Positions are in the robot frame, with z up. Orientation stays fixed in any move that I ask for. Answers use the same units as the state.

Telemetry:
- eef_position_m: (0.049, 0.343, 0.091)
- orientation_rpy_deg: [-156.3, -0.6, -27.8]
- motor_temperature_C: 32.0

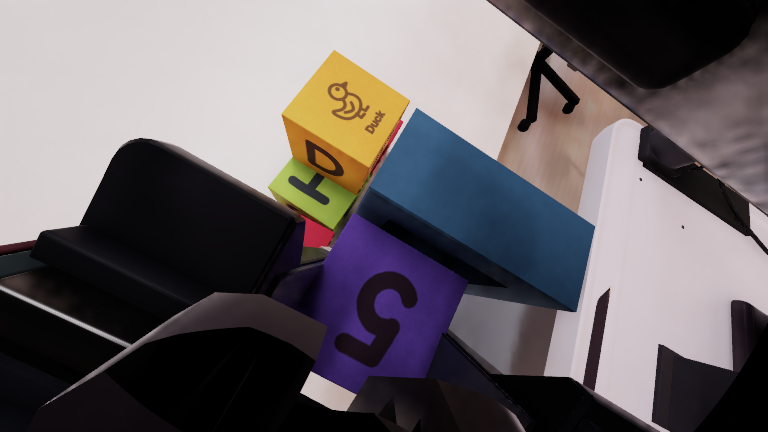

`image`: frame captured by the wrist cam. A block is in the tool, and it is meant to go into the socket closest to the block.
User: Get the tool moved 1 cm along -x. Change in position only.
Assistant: (-0.010, 0.000, 0.000)
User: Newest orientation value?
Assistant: [-156.3, -0.6, -27.8]
